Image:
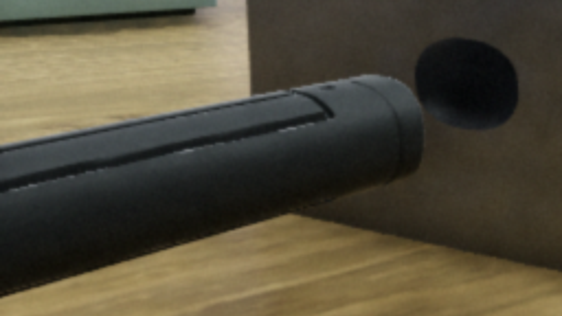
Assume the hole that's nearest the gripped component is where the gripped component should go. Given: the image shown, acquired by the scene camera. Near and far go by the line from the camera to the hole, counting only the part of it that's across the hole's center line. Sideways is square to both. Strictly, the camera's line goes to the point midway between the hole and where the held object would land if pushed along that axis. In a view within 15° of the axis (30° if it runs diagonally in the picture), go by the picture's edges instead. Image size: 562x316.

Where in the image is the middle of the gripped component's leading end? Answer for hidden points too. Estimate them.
(392, 125)

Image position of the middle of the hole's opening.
(465, 84)

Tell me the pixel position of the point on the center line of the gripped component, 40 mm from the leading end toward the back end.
(101, 194)

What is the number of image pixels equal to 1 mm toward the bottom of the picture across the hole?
6.2

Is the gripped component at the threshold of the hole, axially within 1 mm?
no

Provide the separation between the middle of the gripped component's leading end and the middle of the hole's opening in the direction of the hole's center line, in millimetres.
20 mm

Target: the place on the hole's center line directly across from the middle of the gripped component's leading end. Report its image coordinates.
(393, 113)

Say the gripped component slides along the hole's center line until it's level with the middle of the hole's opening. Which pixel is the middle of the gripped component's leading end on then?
(463, 94)

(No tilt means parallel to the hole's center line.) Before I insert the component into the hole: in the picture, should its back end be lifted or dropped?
Dropped

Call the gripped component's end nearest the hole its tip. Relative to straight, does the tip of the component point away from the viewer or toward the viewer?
toward

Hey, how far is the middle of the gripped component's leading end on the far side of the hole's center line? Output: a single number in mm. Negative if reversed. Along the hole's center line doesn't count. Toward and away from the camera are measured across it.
1
